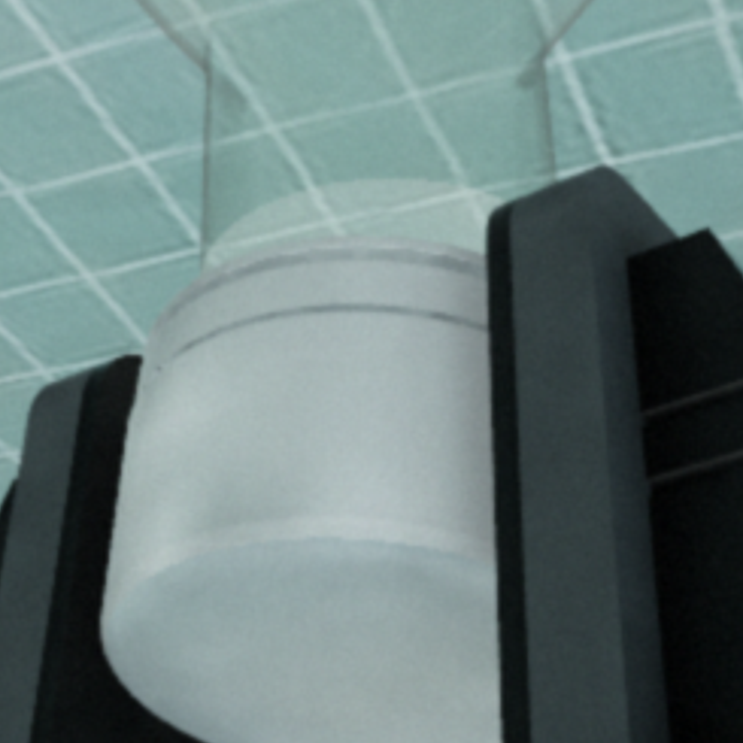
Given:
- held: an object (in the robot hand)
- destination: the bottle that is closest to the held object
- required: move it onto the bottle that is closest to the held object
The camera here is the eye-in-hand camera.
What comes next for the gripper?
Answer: Swing the object's tail end 4° right and 6° farther from the camera, pivoting on its leading end. Move the object 0.6 mm right and 5.7 mm farther from the camera. Then slide it straight on.
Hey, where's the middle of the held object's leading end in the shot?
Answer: (376, 384)
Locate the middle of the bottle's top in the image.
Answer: (381, 284)
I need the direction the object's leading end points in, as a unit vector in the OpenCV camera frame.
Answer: [0.12, -0.77, 0.63]
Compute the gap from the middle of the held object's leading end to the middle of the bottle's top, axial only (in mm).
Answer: 11.4
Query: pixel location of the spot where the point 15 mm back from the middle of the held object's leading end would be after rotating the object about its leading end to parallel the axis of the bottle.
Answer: (383, 599)
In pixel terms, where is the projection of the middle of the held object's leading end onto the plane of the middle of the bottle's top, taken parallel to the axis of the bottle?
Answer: (371, 240)
